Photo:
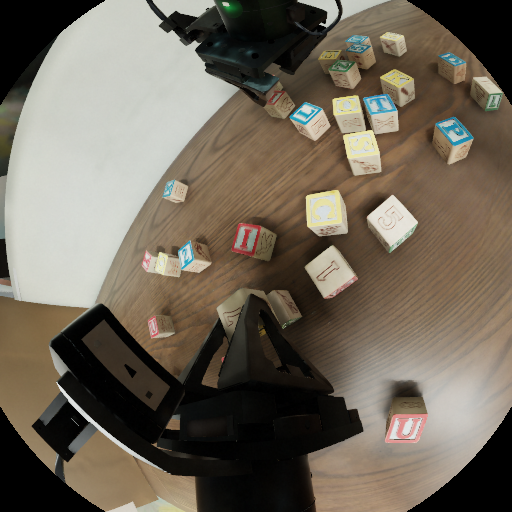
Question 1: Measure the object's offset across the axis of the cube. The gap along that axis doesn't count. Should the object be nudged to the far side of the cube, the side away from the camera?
No
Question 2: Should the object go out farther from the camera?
No
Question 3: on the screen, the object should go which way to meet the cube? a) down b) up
b
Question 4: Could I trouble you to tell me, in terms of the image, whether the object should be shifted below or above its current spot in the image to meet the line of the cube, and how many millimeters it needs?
Above, 1.6 mm
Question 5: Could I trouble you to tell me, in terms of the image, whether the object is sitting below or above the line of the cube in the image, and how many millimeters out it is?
Below, 1.6 mm
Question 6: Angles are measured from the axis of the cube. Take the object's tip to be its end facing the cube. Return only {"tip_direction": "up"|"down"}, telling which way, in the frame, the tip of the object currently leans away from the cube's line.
{"tip_direction": "down"}
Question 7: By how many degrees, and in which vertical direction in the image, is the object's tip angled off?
4° down
